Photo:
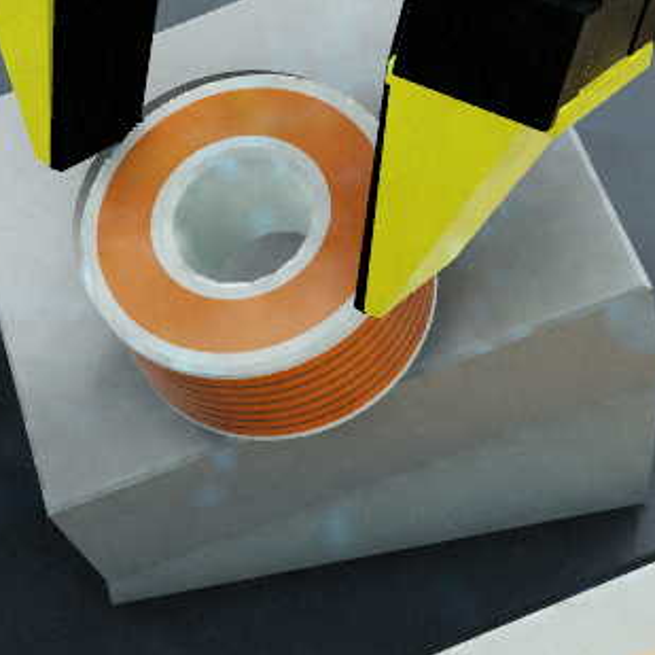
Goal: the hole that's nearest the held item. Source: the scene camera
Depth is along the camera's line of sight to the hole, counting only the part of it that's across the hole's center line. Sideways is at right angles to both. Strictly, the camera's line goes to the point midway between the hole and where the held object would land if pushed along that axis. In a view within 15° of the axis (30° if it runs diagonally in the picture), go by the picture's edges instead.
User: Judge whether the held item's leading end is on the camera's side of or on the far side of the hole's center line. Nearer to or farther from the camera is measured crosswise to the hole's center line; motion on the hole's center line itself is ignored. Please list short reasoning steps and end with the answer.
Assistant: Leading end at [280, 294], hole at [228, 208]
Gap along the axis ≈ 1.7 mm
Pushed straight in, it lands at [282, 299]
Its miss has a component of 105.2 px towards the camera
Scale that way ≈ 6.03 px/mm
Offset = 105.2 / 6.03 = 17.4 mm
=> camera's side

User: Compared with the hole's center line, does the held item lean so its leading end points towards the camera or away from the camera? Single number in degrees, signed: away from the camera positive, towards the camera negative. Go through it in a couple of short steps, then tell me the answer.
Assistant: Leading end at [280, 294]
20 mm back along its center line: [245, 227]
If it were straight, that would be at [245, 226]
The difference has a component of 1.2 px towards the camera
At about 6.5 px/mm, that's 1.2 / 6.5 = 0.2 mm
Its tail end leans asin(0.2 / 20) = 1° that way, so its leading end points away from the camera
=> 1
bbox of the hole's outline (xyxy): [72, 70, 391, 358]
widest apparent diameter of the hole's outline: 329 px
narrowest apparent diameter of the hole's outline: 277 px
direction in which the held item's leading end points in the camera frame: [0.30, 0.50, 0.81]
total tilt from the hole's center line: 1 degree
